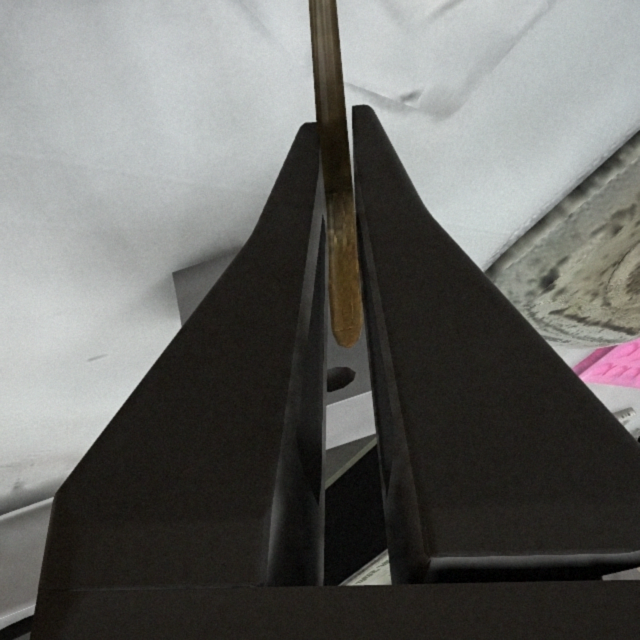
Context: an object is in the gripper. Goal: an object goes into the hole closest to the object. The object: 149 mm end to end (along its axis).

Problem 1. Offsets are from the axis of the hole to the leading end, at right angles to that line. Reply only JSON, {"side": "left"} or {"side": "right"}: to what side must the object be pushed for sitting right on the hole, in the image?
{"side": "left"}
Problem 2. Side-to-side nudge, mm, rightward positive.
-7 mm
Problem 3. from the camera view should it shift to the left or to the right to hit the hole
to the left
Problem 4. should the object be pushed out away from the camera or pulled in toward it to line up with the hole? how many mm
pushed out away from the camera, 3 mm
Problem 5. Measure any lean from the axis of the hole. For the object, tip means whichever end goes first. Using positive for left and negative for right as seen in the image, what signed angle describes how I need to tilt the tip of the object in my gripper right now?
-5°
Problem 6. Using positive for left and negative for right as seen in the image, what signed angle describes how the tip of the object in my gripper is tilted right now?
5°
